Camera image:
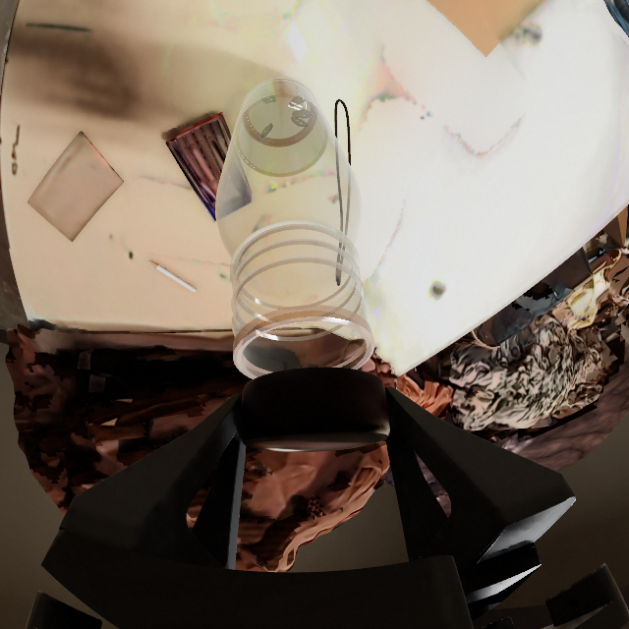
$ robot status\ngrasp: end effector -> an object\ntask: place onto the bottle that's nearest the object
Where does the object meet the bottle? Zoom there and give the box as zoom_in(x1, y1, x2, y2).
zoom_in(130, 230, 390, 490)
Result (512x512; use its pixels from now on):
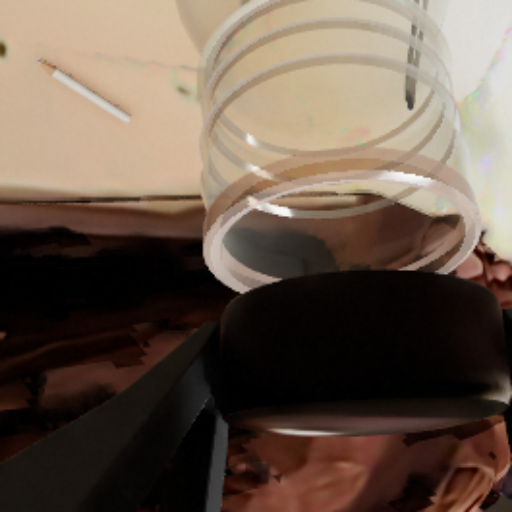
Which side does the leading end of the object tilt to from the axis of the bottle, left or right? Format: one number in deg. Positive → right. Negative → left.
4
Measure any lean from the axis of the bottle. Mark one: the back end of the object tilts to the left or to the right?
left
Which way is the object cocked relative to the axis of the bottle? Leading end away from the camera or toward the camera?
Toward
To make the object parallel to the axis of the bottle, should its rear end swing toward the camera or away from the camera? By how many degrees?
Toward, 4°
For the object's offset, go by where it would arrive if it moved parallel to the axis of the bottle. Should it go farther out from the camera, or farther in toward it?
Farther in toward the camera, 21.2 mm.
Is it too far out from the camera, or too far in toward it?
Too far out from the camera, 21.2 mm.
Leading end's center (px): (361, 319)
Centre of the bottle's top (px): (344, 255)
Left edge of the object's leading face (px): (225, 323)
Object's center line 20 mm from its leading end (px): (366, 421)
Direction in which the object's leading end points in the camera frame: [-0.05, -0.85, 0.52]
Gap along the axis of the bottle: 3.6 mm
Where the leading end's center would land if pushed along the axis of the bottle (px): (359, 302)
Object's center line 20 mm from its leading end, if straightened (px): (374, 419)
